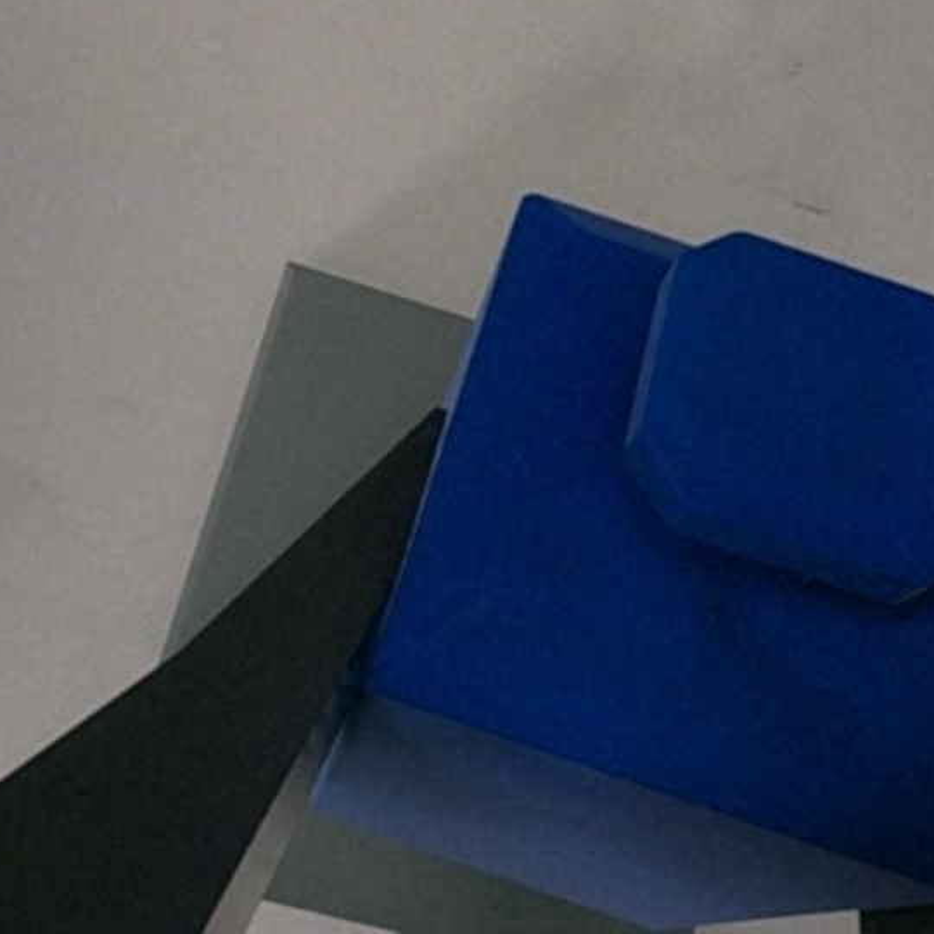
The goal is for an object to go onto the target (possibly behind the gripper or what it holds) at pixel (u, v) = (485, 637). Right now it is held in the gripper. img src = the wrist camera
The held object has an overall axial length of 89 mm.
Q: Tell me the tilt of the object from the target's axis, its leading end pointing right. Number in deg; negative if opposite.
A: -2
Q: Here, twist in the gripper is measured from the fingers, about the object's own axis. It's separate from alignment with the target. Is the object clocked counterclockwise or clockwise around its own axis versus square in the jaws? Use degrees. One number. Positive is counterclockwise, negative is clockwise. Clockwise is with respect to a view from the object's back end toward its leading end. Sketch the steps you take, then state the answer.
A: Across its leading end, its midline runs from (367, 625) to (692, 738)
Square in the fingers, that would run from (365, 630) to (693, 733)
So it's rolled about 1° clockwise
Answer: -1
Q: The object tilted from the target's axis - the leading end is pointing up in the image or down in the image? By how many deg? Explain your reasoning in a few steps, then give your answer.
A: Leading end at (529, 681)
50 mm back along its center line: (646, 568)
If it were straight, that would be at (654, 868)
The difference has a component of 273.4 px up in the image
At about 11.16 px/mm, that's 273.4 / 11.16 = 24.5 mm
Its back end leans asin(24.5 / 50) = 29° that way, so its leading end points down in the image
Answer: down, 29 degrees
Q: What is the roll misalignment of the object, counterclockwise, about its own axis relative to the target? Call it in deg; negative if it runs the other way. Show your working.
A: Across its leading end, its midline runs from (367, 625) to (692, 738)
Matched to the target, that would run from (364, 636) to (694, 727)
So it's rolled about 4° clockwise
Answer: -4
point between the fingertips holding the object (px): (651, 529)
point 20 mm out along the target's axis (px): (512, 680)
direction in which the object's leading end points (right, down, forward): [-0.16, 0.52, 0.84]
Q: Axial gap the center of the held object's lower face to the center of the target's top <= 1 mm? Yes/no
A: no
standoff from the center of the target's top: 23.5 mm
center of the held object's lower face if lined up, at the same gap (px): (518, 689)
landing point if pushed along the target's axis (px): (495, 631)
